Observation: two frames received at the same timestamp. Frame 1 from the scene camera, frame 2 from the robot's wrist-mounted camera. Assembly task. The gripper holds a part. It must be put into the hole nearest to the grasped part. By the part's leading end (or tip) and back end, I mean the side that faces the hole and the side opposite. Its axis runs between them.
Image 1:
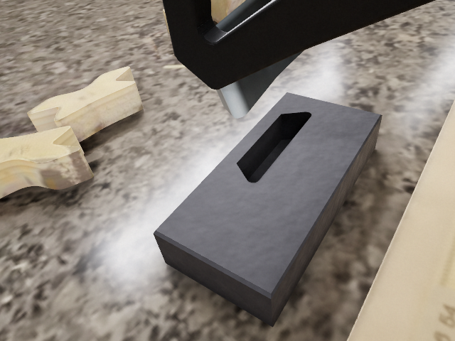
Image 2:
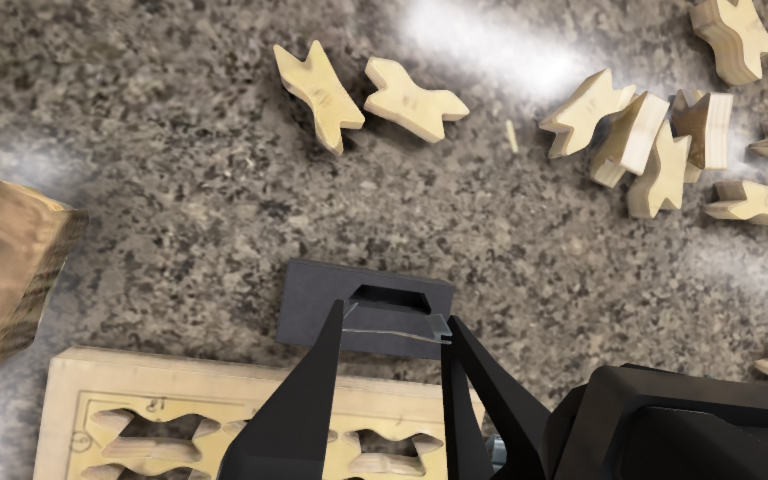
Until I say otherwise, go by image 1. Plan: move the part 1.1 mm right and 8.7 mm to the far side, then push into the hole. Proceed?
Not yet. Tilt the part's back end 16° right and 7° to the near side, pivoting on its leading end. Then make that move, and push it straight in.

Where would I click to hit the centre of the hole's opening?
x=273, y=141

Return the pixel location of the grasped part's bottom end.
x=267, y=75

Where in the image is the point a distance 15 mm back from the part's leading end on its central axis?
x=251, y=29

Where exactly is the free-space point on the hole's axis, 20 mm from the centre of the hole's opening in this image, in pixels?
x=272, y=97

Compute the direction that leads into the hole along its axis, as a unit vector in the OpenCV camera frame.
[0.11, 0.72, 0.68]

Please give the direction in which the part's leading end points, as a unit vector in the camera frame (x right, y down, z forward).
[0.38, 0.75, 0.53]

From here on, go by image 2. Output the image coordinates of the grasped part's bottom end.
x=387, y=322

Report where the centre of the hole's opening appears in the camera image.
x=391, y=299

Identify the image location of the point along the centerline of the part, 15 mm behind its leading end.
x=394, y=322

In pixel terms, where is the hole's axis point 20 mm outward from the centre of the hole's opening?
x=399, y=309

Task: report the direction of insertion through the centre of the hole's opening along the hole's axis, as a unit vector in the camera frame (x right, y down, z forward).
[-0.18, -0.09, 0.98]

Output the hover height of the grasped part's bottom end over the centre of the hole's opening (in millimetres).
33.5

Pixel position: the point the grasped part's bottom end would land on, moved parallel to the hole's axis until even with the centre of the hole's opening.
x=375, y=303

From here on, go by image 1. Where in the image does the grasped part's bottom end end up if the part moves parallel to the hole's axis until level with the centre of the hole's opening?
x=271, y=156
